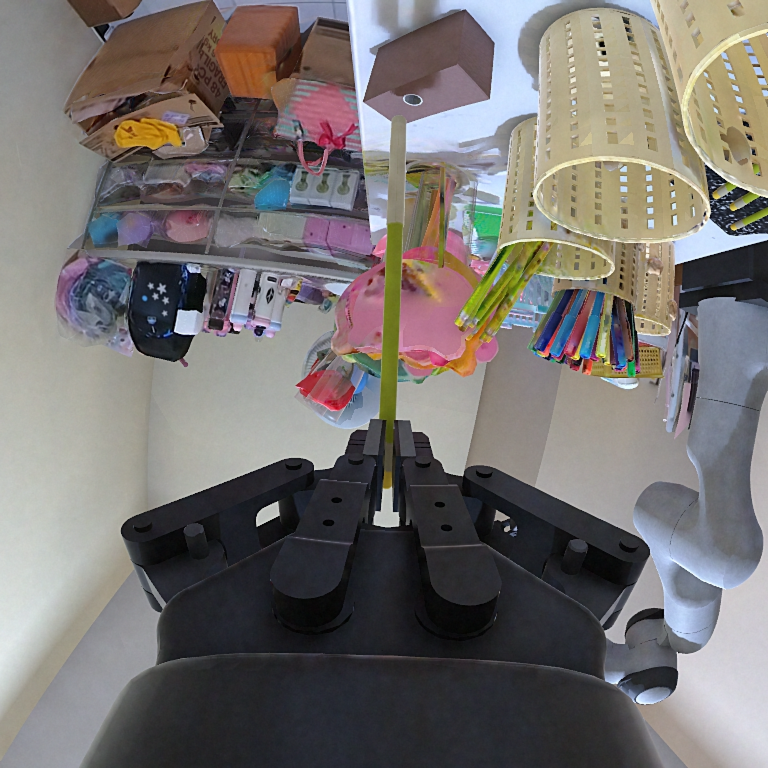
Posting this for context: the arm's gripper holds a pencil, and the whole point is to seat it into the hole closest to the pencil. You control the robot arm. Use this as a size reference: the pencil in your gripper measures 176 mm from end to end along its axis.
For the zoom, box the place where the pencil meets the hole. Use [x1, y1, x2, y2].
[310, 30, 440, 160]
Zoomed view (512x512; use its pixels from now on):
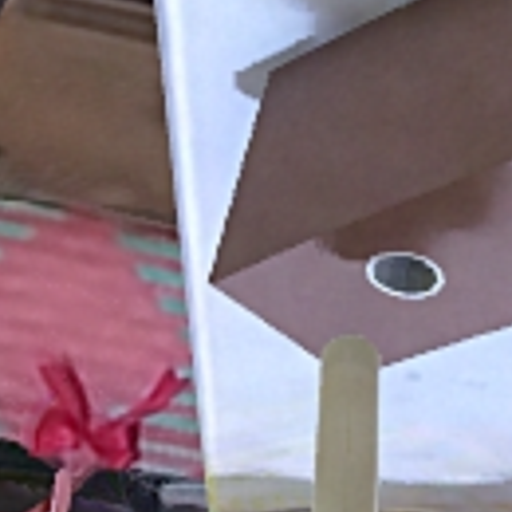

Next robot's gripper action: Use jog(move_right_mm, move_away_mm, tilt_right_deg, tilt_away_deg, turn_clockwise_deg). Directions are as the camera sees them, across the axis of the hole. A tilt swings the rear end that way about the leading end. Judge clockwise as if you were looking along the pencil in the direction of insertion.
jog(4.9, 5.6, -7, 5, 0)
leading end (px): (350, 347)
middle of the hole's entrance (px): (404, 275)
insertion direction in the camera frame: [0.18, -0.98, -0.08]
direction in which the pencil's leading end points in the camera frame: [0.04, -1.00, 0.00]
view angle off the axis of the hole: 51°
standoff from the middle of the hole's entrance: 19 mm
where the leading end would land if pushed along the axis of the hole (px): (374, 244)
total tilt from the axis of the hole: 9°
